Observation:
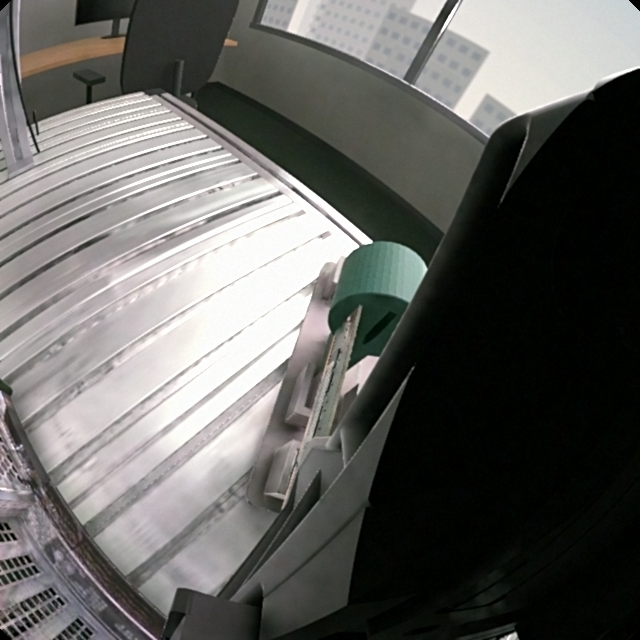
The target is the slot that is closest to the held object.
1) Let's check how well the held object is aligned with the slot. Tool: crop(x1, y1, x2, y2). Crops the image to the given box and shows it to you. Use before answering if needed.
crop(250, 220, 480, 450)
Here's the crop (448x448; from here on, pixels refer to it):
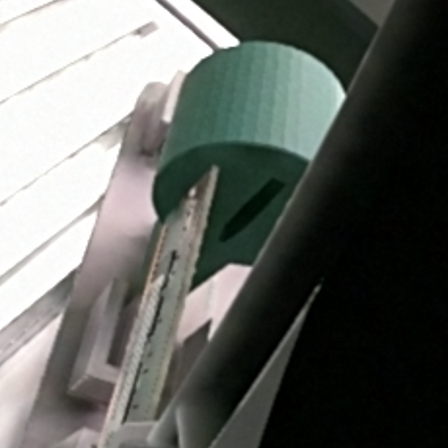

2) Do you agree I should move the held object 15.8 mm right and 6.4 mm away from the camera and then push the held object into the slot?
No. Tilt the held object's rear end 5.6° towards the camera, pivoting on its leading end. Then make that move, and push it straight in.

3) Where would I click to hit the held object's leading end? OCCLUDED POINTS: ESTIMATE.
(190, 194)

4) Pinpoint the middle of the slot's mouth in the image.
(247, 213)

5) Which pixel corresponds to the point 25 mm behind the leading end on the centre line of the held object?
(166, 280)

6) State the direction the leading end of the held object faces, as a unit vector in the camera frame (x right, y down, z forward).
[0.27, -0.81, 0.52]

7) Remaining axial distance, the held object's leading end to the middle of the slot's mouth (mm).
2.4 mm

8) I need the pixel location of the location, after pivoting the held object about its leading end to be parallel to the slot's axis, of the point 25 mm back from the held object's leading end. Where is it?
(170, 276)

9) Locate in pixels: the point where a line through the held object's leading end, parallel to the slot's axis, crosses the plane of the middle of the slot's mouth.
(191, 187)
